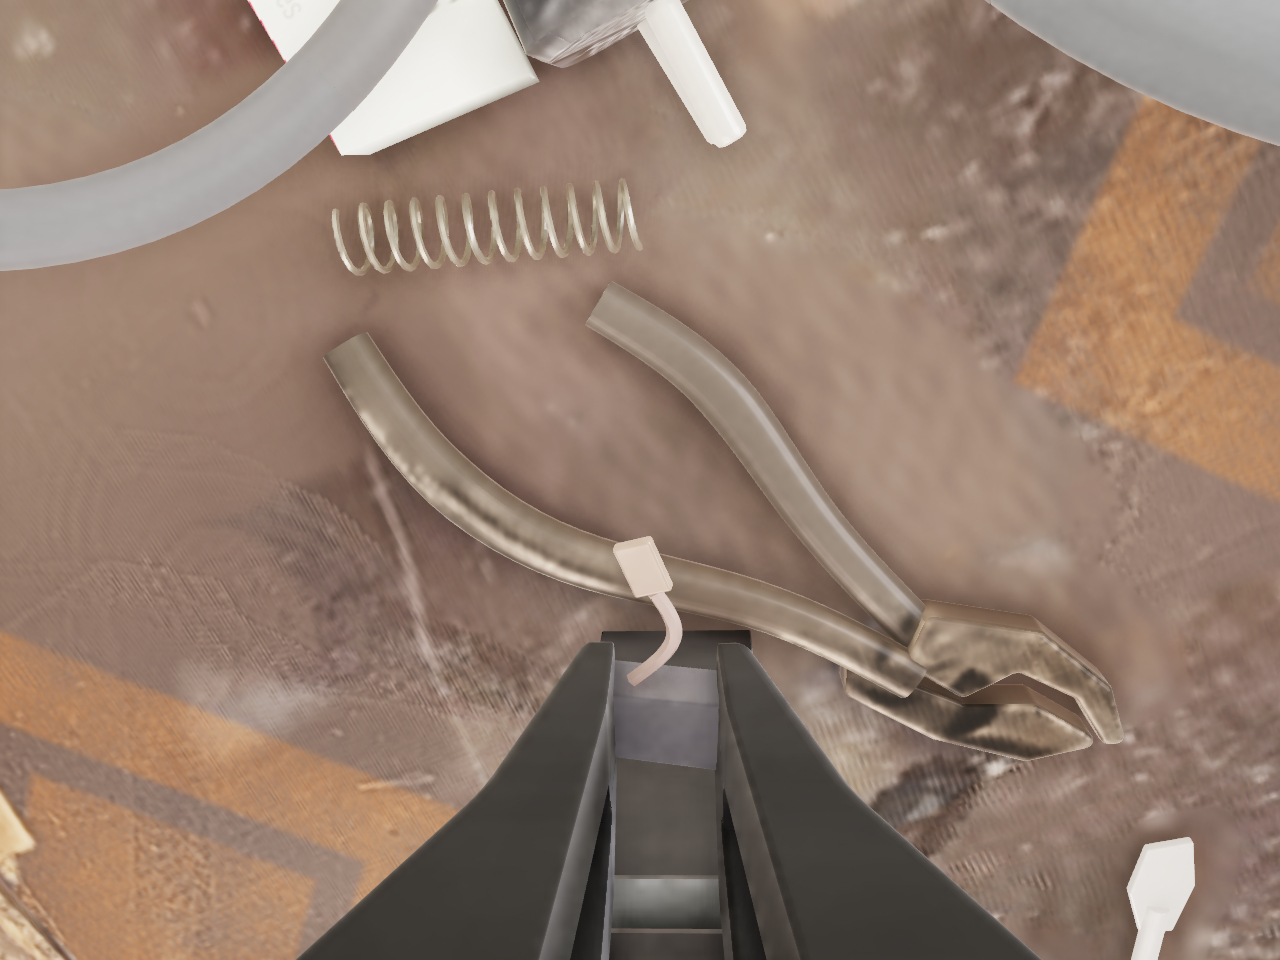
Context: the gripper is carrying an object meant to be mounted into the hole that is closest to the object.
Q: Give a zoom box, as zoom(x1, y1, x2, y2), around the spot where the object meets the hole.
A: zoom(320, 230, 1050, 960)
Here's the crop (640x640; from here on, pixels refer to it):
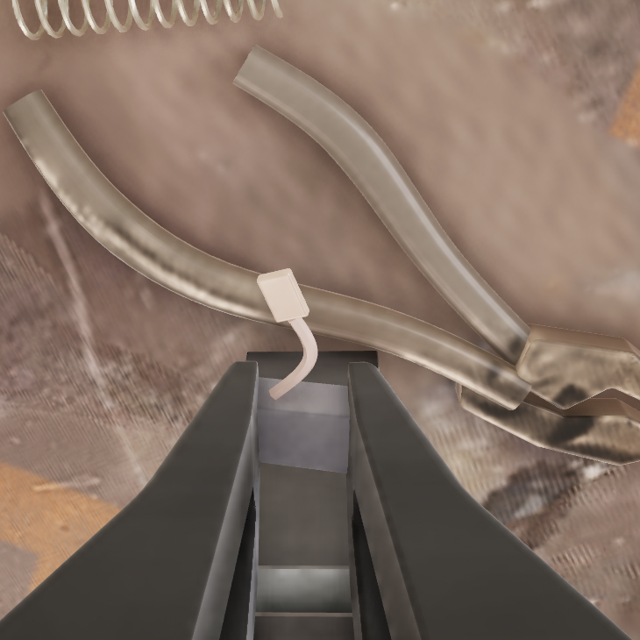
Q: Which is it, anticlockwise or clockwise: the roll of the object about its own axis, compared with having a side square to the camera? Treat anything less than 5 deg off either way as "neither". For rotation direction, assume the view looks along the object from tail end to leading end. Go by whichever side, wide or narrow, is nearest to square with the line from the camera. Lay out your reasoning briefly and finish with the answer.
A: Across its leading end, its midline runs from (255, 447) to (353, 458)
Square to the camera, that would run from (254, 455) to (353, 451)
So it's rolled about 11° clockwise
Answer: Clockwise
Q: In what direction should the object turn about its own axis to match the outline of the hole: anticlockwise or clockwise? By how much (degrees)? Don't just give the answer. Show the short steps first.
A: Across its leading end, its midline runs from (255, 447) to (353, 458)
Matched to the hole, that would run from (254, 453) to (353, 453)
So it's rolled about 8° clockwise
Answer: 8 deg anticlockwise
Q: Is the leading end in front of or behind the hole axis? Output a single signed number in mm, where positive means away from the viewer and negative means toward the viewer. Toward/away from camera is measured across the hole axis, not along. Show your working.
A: Leading end at (303, 453), hole at (310, 590)
Gap along the axis ≈ 21.0 mm
Pushed straight in, it lands at (307, 591)
Its miss has a component of 1.6 px toward the viewer
Scale that way ≈ 5.3 px/mm
Offset = 1.6 / 5.3 = 0.3 mm
Answer: -0.3
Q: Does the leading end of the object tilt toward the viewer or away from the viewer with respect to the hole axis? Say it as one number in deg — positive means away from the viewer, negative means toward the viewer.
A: 17
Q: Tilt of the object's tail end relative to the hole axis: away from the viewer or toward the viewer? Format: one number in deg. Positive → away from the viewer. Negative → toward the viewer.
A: -17
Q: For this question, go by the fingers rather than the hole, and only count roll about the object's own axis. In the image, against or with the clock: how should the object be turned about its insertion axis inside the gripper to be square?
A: against the clock
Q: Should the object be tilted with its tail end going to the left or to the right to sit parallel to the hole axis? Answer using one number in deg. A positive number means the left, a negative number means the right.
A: 0
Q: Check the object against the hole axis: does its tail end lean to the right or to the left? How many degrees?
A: 0 deg
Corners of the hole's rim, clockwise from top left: (252, 568), (368, 569), (371, 612), (247, 612)
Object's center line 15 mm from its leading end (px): (300, 365)
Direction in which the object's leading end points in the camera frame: [0.04, 0.81, 0.58]
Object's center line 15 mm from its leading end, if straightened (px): (300, 344)
